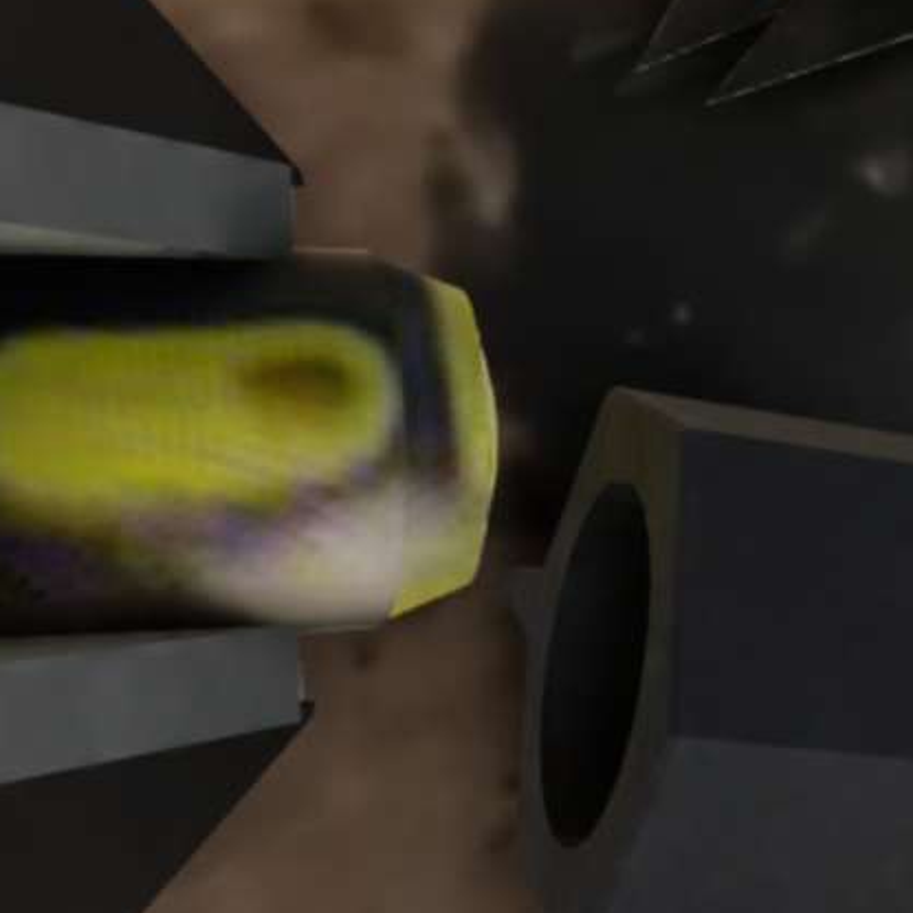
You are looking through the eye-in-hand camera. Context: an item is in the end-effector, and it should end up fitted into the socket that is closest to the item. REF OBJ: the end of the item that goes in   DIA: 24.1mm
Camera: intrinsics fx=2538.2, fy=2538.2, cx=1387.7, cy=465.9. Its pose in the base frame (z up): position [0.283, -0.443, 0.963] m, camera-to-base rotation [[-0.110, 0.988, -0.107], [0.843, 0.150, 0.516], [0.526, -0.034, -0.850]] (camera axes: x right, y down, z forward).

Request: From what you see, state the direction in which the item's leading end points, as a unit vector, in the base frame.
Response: [-0.18, 0.98, 0.04]

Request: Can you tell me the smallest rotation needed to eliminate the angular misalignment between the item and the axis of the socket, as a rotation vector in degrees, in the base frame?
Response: [-3, 0, -10]

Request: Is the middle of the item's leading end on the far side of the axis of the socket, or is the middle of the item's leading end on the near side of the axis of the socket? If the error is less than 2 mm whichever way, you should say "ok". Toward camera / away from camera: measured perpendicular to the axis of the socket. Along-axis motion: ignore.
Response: Near side

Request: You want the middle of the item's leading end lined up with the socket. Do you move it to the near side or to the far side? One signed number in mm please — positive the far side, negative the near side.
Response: +3.7

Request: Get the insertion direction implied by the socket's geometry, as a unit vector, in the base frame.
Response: [0.00, 1.00, 0.00]

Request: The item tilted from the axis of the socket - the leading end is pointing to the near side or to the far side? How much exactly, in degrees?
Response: 2° to the near side

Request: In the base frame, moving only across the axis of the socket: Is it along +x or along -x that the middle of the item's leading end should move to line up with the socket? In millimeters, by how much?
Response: 13.5 mm +x

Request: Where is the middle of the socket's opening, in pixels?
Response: (592, 661)

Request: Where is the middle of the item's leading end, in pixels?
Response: (485, 436)

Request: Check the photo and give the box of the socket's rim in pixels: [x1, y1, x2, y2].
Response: [540, 476, 650, 847]

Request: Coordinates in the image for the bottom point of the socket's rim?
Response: (563, 848)

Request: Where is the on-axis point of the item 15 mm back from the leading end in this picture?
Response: (230, 442)

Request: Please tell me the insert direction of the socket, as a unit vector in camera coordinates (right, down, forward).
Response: [0.84, 0.15, 0.52]

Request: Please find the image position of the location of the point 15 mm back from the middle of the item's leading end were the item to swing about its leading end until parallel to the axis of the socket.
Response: (234, 398)

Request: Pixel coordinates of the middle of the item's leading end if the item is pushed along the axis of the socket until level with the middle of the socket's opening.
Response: (638, 459)
